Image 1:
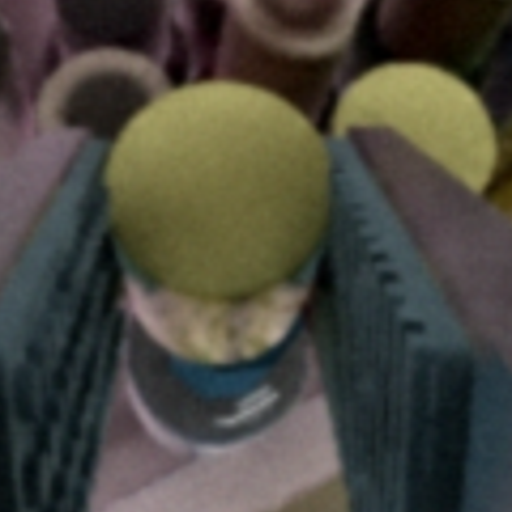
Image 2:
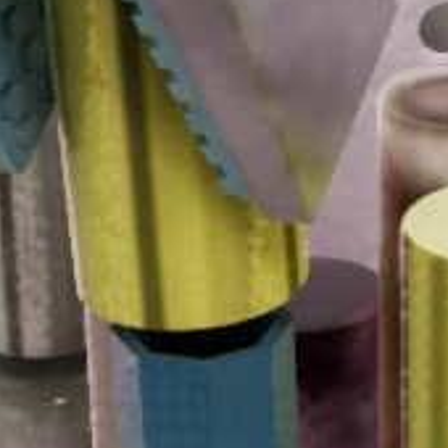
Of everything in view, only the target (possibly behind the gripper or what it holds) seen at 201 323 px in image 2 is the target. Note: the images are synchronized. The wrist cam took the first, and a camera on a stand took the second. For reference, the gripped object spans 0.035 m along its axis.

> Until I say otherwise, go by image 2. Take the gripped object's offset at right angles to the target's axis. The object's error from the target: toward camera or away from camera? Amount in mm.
Away from camera, 4.1 mm.
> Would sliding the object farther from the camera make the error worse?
Yes
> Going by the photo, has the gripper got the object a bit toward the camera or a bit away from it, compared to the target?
A bit away from the camera, 4.1 mm.
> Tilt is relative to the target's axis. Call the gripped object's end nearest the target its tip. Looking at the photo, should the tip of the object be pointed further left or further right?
It should be pointed further left.
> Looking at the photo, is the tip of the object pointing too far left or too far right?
It's pointing too far right.
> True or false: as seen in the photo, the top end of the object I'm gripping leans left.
True
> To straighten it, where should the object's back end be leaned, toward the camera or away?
It should be leaned toward the camera.
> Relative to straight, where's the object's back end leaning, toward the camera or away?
It's leaning away from the camera.
